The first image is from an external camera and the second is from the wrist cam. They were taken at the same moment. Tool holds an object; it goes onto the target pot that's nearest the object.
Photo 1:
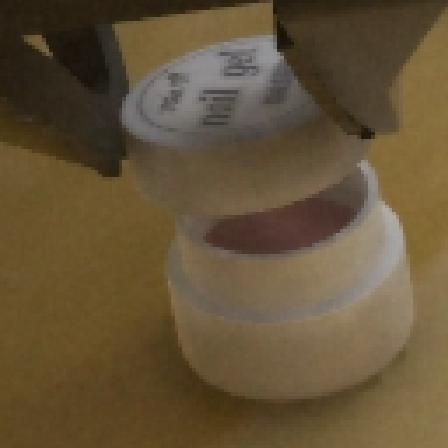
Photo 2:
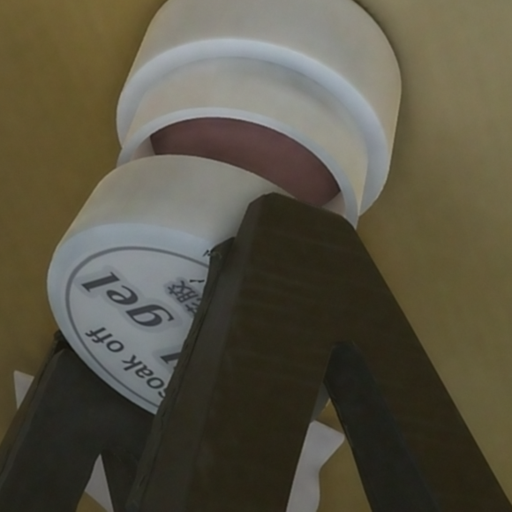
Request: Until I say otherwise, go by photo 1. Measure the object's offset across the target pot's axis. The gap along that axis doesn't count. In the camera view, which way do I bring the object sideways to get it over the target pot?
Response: To the right
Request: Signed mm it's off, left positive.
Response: 2.2 mm
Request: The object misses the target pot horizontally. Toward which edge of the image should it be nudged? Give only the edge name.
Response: right
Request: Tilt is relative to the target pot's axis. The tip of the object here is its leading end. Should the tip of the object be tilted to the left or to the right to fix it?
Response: The tip should be tilted to the left.
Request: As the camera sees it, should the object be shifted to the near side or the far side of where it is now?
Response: the far side
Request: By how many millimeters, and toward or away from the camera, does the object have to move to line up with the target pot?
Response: 1.2 mm away from the camera.
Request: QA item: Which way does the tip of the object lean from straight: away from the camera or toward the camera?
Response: The tip leans 9° toward the camera.
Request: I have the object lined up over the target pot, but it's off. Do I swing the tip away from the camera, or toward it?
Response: Away from the camera.
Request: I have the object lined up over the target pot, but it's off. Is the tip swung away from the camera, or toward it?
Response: Toward the camera.
